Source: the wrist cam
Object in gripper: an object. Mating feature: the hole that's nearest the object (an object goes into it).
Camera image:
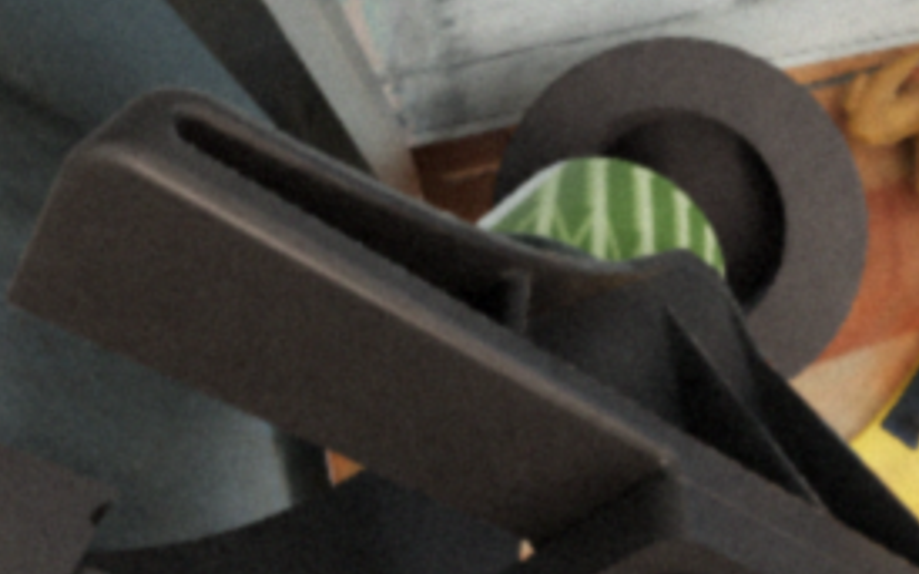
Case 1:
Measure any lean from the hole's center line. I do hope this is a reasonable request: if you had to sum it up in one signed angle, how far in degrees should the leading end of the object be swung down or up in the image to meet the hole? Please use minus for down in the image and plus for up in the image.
-17°

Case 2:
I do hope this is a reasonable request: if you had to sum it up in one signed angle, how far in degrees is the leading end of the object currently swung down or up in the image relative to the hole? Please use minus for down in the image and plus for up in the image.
+17°
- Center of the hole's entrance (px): [660, 226]
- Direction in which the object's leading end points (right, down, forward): [0.35, -0.31, 0.88]
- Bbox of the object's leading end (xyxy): [500, 156, 724, 370]

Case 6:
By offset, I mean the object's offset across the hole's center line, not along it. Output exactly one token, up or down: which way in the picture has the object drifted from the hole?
down

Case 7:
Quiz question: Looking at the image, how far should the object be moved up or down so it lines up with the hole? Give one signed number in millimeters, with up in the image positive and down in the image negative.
+11 mm
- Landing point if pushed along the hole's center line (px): [618, 262]
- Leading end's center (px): [605, 268]

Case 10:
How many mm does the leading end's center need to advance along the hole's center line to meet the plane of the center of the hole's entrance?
Can't tell exactly from nearly end-on: about 7 to 28 mm. A side view would help.
